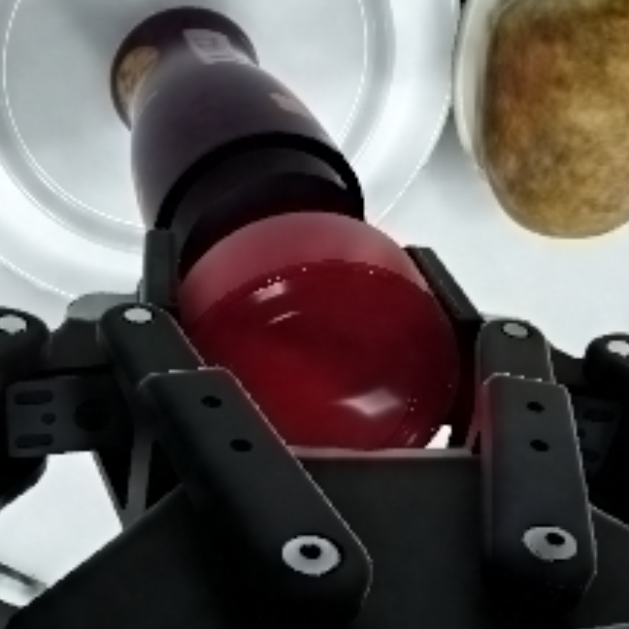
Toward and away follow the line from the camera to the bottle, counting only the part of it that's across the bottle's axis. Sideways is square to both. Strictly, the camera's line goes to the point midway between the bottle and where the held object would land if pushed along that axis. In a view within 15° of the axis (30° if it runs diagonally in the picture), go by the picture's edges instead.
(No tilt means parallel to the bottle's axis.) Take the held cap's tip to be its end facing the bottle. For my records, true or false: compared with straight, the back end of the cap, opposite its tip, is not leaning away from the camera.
True
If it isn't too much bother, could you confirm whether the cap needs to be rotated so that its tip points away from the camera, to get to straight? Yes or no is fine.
No
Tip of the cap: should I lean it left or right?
Left.
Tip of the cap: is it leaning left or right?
Right.
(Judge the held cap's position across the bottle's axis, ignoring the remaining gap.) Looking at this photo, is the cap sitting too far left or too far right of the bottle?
It's sitting too far left.
